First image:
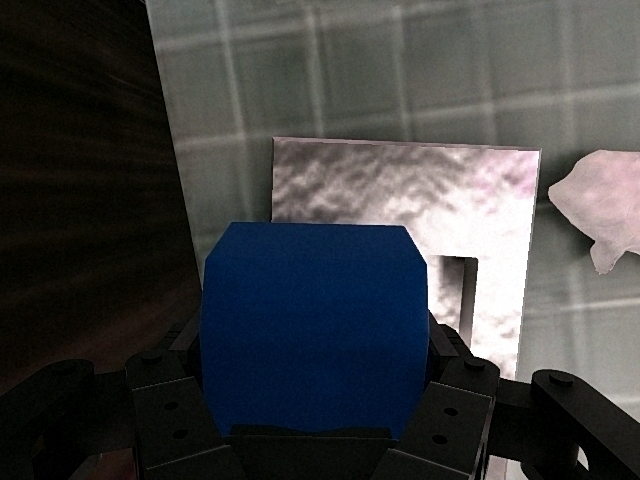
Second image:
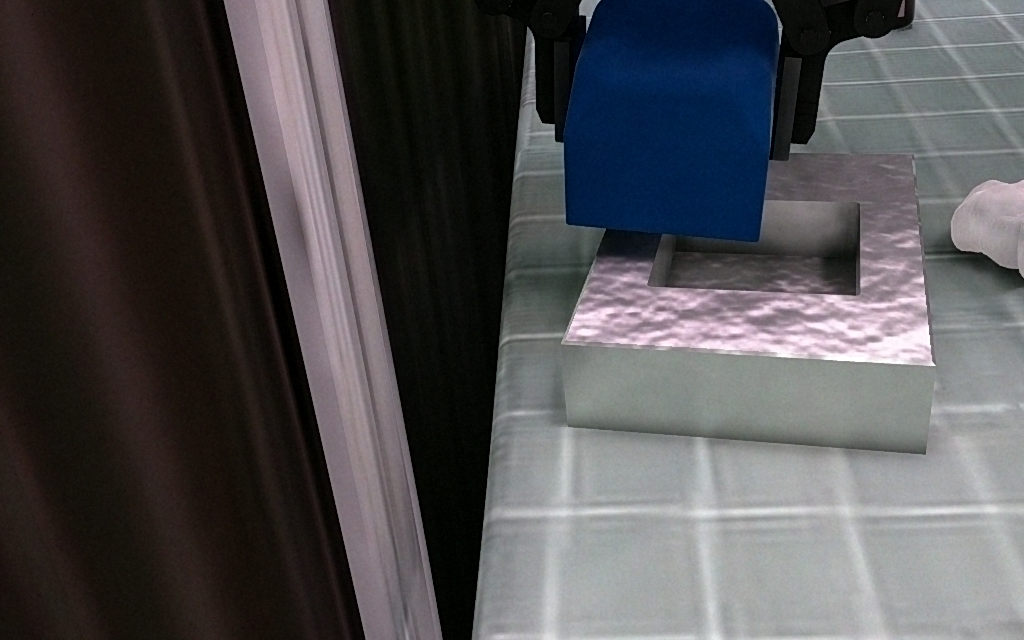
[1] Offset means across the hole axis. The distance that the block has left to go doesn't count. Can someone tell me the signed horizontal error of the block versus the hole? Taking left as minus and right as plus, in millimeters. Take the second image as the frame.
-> -29.2 mm
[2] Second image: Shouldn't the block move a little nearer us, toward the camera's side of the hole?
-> Yes
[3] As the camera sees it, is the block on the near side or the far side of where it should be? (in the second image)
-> the far side
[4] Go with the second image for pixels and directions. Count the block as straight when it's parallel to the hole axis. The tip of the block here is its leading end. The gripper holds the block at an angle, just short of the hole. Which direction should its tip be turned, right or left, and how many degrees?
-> Right, 4 degrees
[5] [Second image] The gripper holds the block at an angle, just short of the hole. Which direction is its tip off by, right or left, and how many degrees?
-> Left, 4 degrees
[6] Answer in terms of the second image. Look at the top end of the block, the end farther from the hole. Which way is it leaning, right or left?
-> Right
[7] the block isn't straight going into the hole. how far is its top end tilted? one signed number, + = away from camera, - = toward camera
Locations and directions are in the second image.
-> -12°
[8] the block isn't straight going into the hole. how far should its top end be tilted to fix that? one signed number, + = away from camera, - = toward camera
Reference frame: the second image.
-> +12°
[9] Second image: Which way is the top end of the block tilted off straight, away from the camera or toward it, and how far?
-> Toward the camera, 12 degrees
